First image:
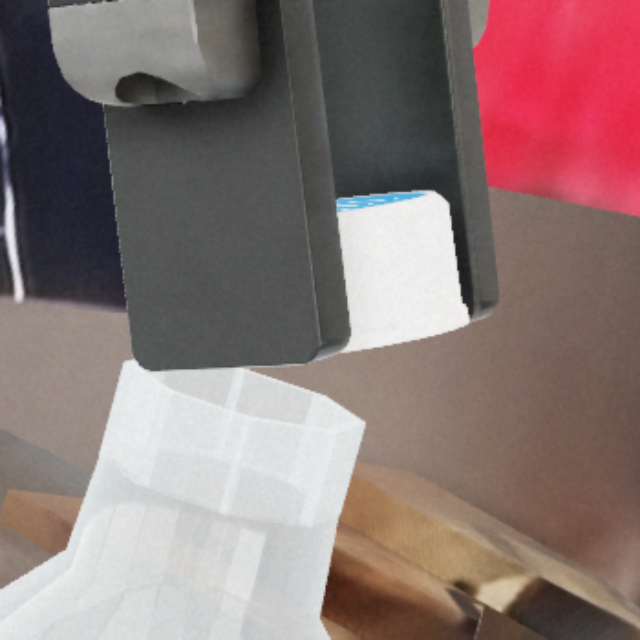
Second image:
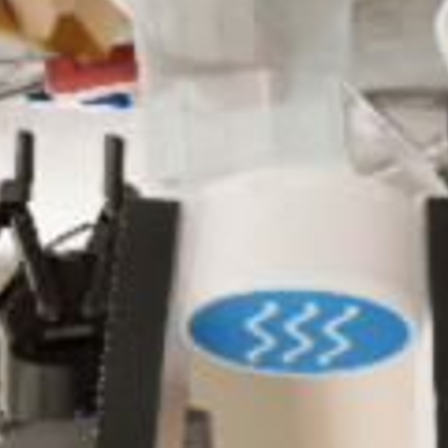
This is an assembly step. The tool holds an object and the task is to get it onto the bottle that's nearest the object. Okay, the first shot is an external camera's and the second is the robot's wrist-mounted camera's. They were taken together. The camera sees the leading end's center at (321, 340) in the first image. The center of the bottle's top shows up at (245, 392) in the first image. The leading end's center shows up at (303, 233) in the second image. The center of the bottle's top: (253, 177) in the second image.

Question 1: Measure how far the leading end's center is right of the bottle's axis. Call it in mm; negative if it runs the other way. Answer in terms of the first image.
+6.3
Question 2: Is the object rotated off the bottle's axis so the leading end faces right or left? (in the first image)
right
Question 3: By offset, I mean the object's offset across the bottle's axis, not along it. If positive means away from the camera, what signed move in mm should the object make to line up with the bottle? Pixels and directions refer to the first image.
-3.1 mm
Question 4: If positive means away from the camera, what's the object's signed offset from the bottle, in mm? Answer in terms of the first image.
+3.1 mm
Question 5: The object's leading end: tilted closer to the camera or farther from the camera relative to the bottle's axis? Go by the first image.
closer
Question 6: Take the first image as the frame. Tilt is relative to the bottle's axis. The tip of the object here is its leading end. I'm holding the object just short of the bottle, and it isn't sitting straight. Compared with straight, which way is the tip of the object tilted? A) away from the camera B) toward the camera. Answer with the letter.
B
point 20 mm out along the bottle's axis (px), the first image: (294, 210)
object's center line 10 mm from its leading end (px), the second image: (300, 305)
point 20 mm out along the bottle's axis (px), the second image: (266, 340)
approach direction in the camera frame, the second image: [-0.09, -0.96, 0.27]
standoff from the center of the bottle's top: 6.9 mm
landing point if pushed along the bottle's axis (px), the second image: (298, 179)
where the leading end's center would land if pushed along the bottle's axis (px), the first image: (304, 402)
